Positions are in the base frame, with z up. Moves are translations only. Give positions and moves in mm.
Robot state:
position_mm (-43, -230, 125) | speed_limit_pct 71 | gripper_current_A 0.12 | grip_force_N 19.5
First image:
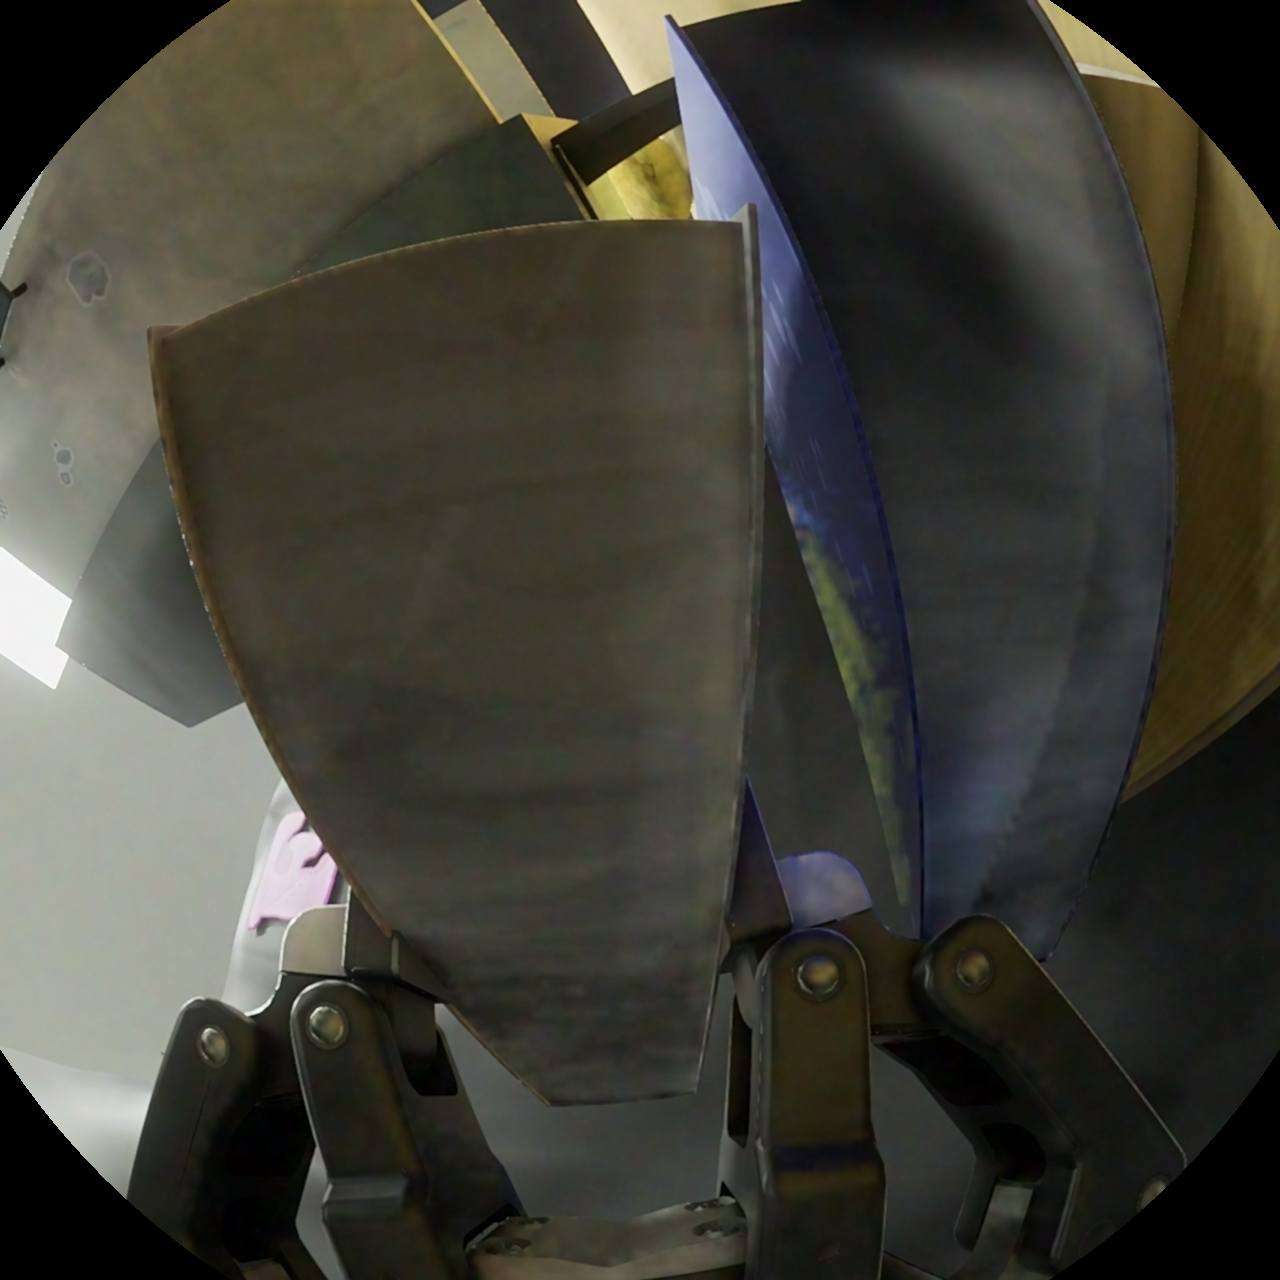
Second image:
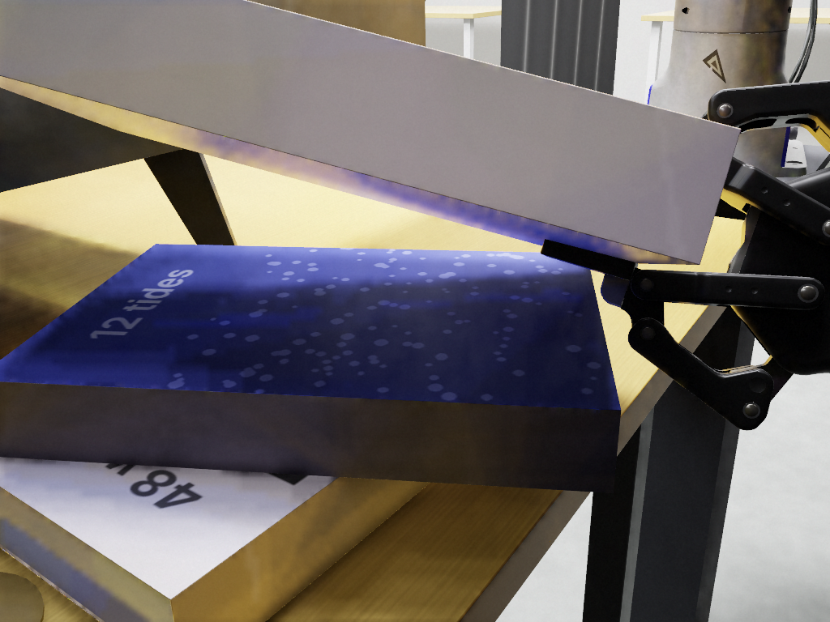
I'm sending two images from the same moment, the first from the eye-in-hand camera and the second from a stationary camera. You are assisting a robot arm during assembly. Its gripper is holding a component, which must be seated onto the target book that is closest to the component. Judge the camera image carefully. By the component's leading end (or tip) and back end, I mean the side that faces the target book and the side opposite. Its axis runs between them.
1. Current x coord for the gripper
-43 mm

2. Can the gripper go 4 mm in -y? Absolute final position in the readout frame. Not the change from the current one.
(-43, -234, 125)

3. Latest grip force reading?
19.5 N
